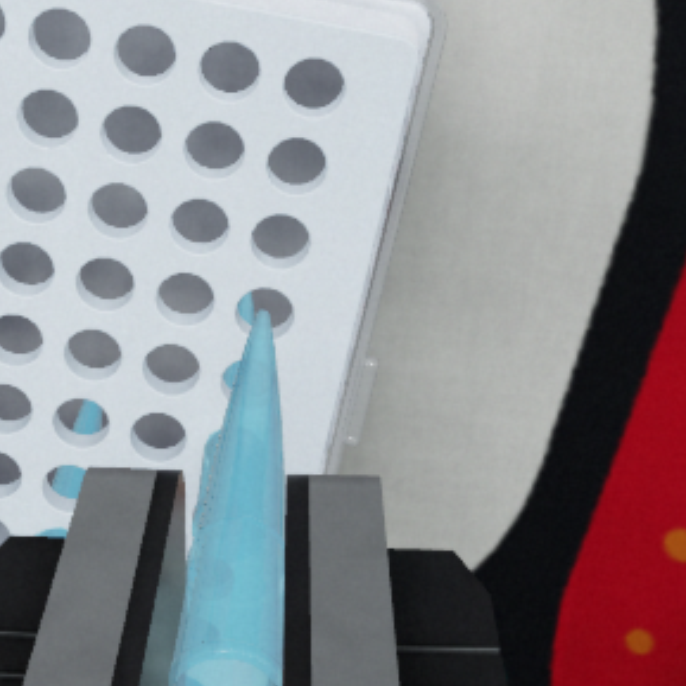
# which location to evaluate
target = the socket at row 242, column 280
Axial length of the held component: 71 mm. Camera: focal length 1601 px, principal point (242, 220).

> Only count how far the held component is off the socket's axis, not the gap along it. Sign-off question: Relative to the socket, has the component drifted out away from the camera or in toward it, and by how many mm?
In toward the camera, 4 mm
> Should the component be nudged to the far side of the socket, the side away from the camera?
Yes
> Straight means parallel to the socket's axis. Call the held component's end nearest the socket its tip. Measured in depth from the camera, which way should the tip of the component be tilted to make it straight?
Toward the camera
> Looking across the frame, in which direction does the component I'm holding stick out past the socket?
To the left.
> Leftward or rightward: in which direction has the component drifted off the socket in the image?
Leftward
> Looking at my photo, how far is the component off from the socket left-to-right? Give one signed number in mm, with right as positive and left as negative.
-2 mm
